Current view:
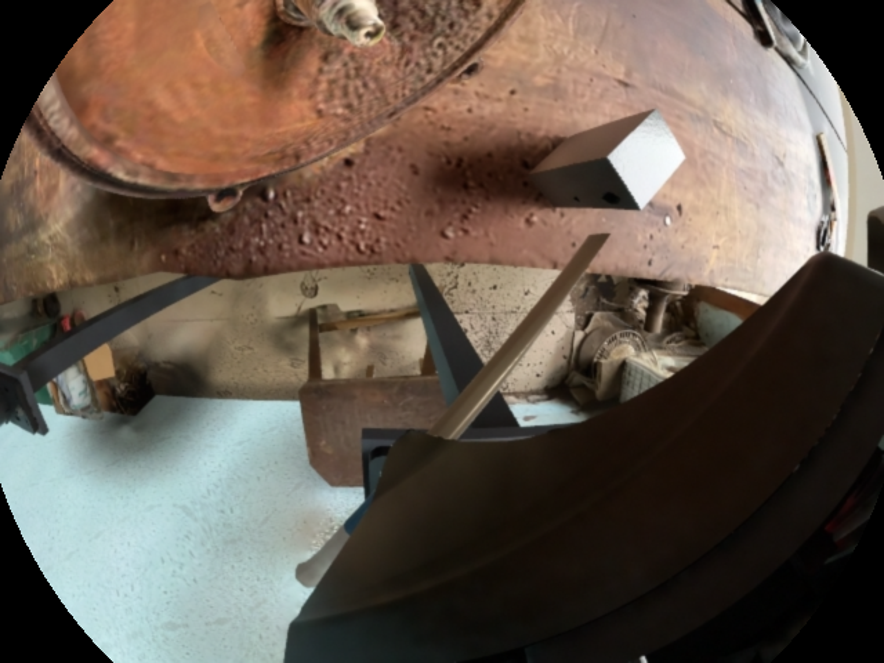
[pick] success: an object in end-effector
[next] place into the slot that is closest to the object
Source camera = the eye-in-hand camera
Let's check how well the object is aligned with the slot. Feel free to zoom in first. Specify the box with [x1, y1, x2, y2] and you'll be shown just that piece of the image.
[520, 150, 730, 360]
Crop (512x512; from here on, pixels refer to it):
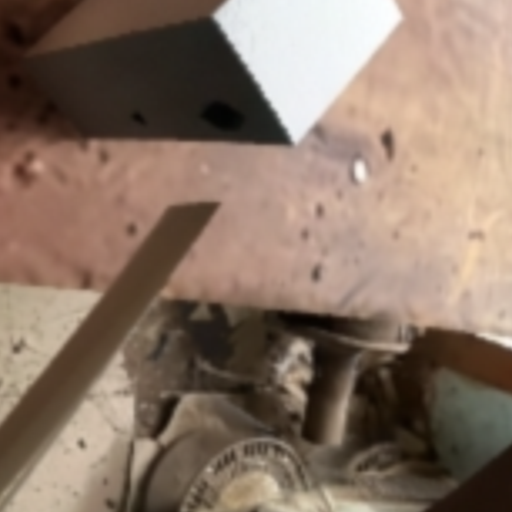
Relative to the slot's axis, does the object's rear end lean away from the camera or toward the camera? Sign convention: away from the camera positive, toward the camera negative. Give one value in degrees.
-11
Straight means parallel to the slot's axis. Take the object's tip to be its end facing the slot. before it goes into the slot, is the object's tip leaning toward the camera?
no
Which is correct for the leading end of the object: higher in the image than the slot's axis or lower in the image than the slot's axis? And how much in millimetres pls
lower, 6.7 mm
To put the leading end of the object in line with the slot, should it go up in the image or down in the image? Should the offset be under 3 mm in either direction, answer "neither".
up
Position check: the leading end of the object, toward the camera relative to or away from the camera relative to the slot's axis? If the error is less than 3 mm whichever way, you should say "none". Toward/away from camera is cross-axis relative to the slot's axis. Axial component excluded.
toward
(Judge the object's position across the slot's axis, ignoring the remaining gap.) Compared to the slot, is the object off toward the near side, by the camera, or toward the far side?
Toward the near side, 4.3 mm.
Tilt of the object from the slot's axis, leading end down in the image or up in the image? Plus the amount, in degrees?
up, 6°
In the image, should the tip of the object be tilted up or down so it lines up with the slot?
down
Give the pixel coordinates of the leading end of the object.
(194, 204)
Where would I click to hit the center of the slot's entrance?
(221, 116)
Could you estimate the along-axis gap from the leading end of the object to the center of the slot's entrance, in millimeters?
18.4 mm
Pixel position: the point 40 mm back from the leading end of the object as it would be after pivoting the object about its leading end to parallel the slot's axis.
(30, 375)
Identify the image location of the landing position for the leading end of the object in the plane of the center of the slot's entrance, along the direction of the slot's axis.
(257, 135)
